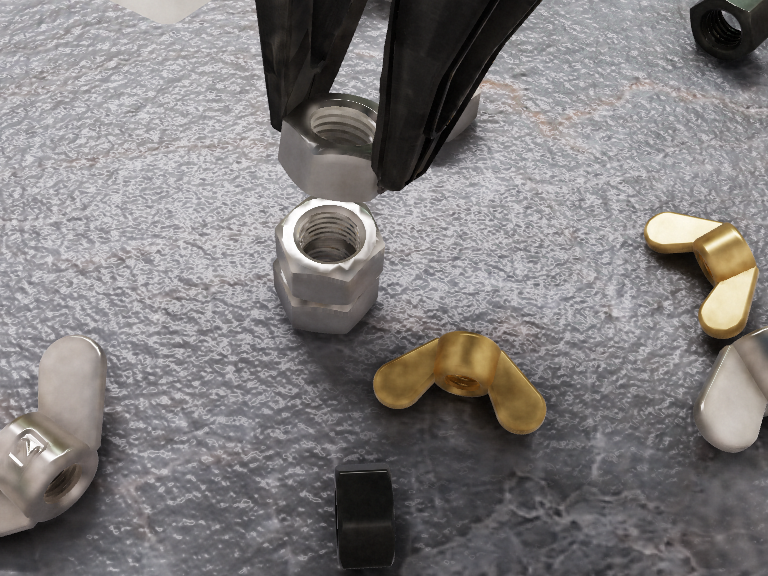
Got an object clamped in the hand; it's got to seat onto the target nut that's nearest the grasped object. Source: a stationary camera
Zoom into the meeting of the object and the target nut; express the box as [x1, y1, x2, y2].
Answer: [190, 20, 460, 290]
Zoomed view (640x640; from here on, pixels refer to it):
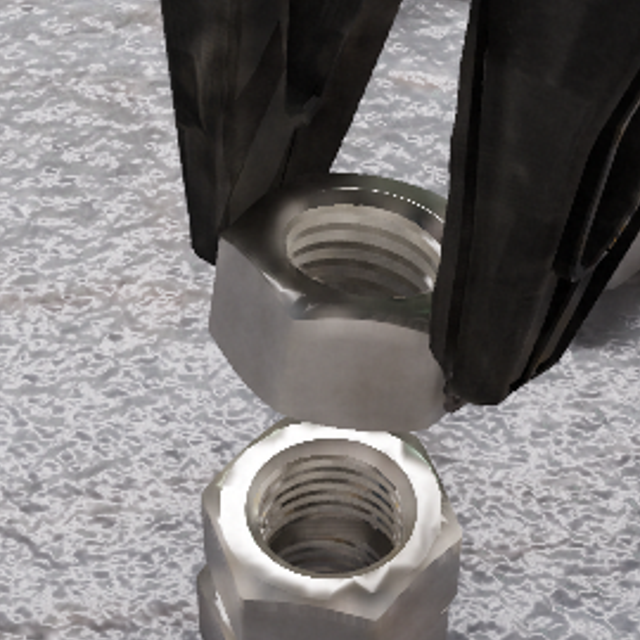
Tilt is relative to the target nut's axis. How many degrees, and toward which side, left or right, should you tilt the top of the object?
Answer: 8 degrees, left
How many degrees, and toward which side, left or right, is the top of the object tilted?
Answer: 8 degrees, right
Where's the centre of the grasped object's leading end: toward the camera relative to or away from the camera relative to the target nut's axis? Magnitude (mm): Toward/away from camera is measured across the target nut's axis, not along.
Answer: Away, 2.8 mm
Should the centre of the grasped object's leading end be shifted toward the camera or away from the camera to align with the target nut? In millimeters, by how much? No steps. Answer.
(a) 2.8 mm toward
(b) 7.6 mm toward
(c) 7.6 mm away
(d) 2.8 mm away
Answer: a
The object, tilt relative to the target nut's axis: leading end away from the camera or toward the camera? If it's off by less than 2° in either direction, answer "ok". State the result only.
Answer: Toward
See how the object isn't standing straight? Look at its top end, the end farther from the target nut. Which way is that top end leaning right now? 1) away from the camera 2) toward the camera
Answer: 1
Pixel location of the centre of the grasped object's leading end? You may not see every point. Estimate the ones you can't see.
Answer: [348, 356]
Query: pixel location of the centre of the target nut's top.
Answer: [332, 508]
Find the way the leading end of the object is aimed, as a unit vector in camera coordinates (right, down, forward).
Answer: [-0.18, 0.73, 0.66]
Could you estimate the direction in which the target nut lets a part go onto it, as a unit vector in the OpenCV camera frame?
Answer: [-0.05, 0.54, 0.84]
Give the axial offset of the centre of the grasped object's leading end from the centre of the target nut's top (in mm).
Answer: 20.7 mm
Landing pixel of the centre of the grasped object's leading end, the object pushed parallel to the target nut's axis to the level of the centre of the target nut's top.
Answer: [346, 485]
